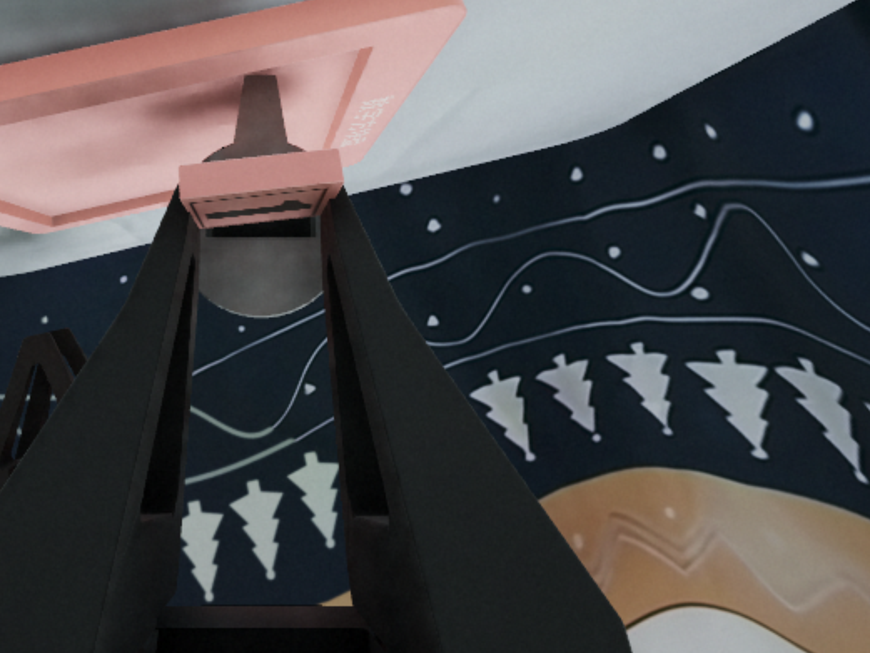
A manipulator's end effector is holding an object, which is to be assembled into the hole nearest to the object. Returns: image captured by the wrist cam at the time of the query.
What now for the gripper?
Swing the object's tail end 4° toward the bottom of the picture, pivoting on its leading end. Twist it 6° clockwise, as seen from its tail end. Then push it straight in.
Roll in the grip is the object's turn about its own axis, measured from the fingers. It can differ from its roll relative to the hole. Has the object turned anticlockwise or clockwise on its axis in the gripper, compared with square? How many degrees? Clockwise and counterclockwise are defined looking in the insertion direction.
Anticlockwise, 6°
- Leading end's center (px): (260, 208)
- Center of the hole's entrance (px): (260, 223)
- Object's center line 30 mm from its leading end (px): (260, 173)
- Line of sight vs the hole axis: 7°
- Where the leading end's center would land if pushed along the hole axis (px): (261, 222)
